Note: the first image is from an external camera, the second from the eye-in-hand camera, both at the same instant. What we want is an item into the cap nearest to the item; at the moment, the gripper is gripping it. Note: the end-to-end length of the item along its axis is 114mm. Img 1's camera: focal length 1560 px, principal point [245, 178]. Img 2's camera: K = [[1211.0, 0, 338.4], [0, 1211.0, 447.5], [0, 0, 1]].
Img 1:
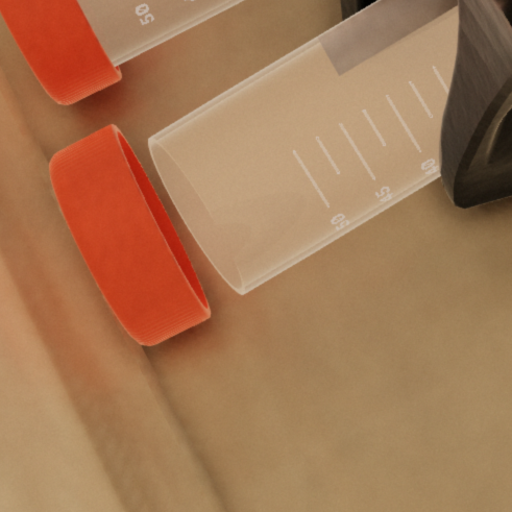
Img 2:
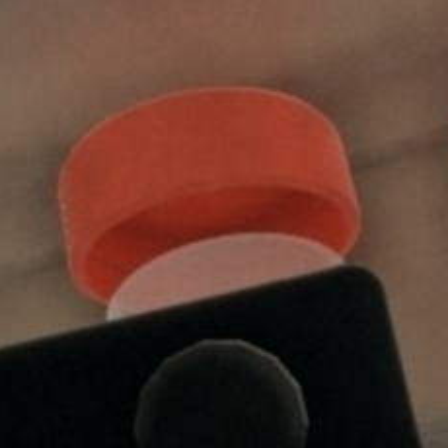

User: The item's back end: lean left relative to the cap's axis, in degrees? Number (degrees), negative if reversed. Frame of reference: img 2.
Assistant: 0
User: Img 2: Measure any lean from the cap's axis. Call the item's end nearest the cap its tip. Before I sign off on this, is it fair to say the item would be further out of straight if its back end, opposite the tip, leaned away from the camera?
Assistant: No
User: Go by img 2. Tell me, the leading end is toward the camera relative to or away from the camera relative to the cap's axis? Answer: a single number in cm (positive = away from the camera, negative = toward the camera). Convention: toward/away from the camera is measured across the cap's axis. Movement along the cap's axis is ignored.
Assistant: +0.4
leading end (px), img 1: [197, 215]
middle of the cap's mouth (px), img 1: [162, 219]
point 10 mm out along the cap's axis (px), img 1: [218, 191]
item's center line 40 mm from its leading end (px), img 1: [408, 88]
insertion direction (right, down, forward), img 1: [-0.89, 0.45, 0.01]
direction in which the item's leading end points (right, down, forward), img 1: [-0.85, 0.51, 0.11]
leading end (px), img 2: [231, 304]
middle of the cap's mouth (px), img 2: [218, 254]
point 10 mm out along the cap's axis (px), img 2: [233, 330]
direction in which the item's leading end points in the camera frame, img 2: [-0.21, -0.90, 0.38]
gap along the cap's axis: 0.5 cm
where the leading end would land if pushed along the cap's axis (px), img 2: [224, 266]
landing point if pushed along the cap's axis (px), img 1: [169, 229]
